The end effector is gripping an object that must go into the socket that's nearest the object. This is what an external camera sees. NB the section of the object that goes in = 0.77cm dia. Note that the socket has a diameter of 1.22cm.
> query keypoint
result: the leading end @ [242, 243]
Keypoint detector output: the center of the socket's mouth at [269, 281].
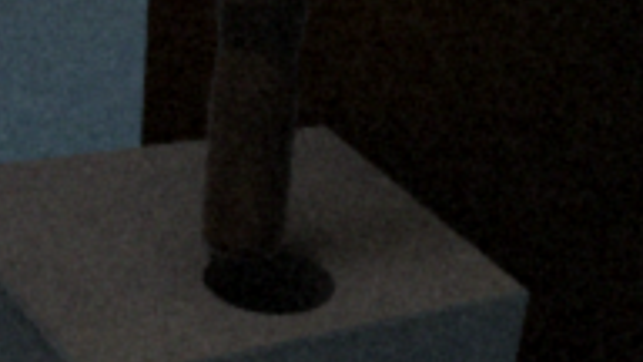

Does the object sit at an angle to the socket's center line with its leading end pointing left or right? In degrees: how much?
0°

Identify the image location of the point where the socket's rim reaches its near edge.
[267, 314]

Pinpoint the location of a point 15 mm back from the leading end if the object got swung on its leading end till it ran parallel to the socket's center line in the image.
[253, 97]

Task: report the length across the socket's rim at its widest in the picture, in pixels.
133 px

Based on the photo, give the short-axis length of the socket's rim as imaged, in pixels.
64 px

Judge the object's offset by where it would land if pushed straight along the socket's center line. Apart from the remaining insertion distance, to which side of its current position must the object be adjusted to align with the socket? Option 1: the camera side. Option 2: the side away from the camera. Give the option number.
1

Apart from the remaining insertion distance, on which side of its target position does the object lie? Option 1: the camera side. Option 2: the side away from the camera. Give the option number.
2

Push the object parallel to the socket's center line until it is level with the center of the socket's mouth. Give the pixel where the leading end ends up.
[240, 266]

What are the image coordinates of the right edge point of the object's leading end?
[284, 248]

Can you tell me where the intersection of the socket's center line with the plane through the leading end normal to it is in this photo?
[271, 258]
